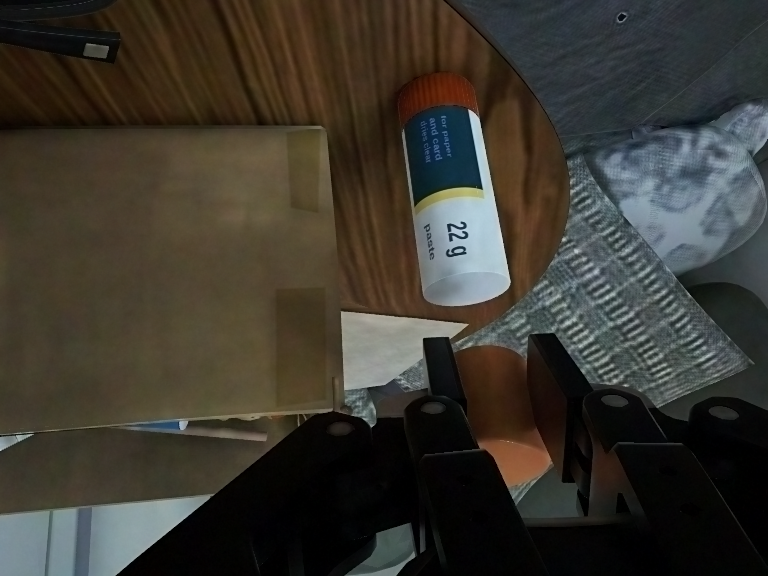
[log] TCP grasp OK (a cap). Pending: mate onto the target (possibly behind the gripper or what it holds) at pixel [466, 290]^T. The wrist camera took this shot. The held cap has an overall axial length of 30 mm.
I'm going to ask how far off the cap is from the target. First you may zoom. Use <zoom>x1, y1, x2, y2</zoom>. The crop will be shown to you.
<zoom>240, 230, 580, 570</zoom>
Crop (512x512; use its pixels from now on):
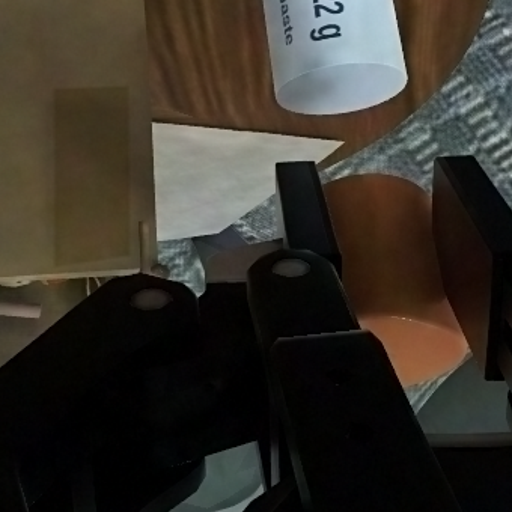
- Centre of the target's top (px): (341, 90)
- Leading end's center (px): (361, 218)
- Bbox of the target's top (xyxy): [276, 62, 407, 115]
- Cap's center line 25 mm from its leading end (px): (381, 333)
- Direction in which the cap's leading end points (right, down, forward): [-0.03, -0.71, 0.71]
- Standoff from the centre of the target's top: 27 mm
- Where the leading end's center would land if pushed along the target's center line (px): (341, 91)
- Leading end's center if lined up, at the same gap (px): (361, 218)
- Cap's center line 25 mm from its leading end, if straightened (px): (382, 351)

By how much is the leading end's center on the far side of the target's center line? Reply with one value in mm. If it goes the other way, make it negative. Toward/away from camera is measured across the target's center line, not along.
0

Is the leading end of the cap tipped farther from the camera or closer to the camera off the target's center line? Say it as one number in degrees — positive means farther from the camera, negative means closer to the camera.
22.5
